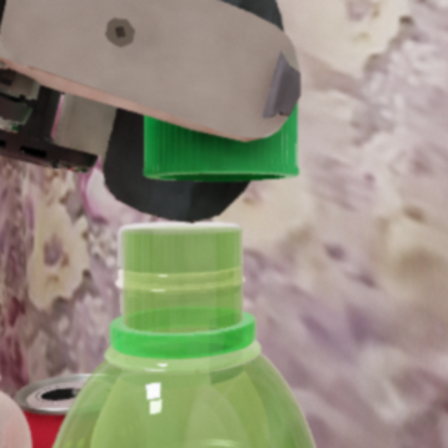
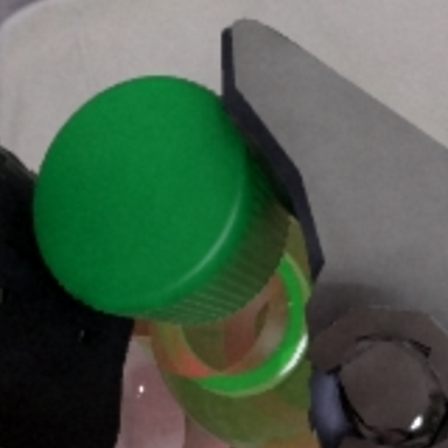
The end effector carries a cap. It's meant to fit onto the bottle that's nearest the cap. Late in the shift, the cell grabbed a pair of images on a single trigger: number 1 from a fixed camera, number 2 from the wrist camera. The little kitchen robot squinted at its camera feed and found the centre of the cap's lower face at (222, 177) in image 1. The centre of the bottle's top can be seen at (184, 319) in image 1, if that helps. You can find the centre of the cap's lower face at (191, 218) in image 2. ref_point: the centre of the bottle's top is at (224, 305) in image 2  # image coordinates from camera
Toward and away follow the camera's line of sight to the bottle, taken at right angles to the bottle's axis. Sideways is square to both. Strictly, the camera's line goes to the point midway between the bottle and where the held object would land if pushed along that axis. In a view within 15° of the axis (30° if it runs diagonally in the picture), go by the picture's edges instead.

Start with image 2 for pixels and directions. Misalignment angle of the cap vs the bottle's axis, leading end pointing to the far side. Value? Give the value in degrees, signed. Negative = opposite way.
-2
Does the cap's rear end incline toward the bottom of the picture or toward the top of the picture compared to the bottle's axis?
down
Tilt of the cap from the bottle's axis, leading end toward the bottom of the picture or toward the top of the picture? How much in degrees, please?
up, 2 degrees
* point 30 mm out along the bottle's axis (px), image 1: (182, 179)
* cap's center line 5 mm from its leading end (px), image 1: (222, 152)
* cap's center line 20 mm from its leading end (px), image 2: (131, 181)
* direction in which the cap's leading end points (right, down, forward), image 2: [0.38, 0.37, 0.85]
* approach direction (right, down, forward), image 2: [0.33, 0.40, 0.86]
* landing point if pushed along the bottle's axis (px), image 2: (238, 254)
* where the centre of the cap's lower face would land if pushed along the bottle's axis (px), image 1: (223, 324)
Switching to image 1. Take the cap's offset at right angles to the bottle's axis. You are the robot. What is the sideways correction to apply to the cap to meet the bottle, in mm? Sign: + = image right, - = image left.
-8.2 mm
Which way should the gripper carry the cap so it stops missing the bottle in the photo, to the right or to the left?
It should carry it to the left.
